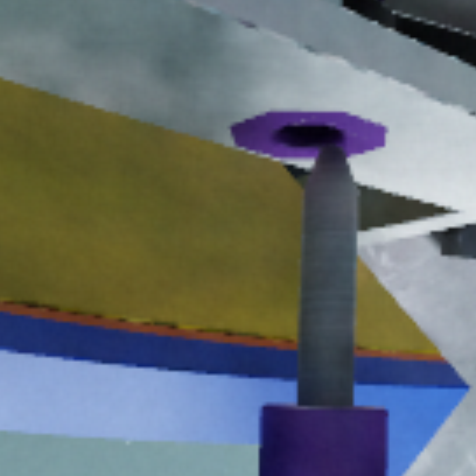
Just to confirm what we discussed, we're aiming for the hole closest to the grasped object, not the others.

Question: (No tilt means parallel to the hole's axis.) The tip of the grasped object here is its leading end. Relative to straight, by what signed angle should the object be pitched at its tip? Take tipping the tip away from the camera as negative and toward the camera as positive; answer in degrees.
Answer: -4°

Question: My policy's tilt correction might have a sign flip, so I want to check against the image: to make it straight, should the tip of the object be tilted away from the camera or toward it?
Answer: The tip should be tilted away from the camera.

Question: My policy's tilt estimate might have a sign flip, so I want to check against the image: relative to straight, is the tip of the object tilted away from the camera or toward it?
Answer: The tip is tilted toward the camera.

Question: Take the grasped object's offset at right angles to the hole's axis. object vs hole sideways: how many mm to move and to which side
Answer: 2.6 mm, left

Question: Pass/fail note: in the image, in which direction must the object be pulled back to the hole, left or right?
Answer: Left

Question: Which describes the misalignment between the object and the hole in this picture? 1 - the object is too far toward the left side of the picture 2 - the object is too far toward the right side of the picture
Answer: 2
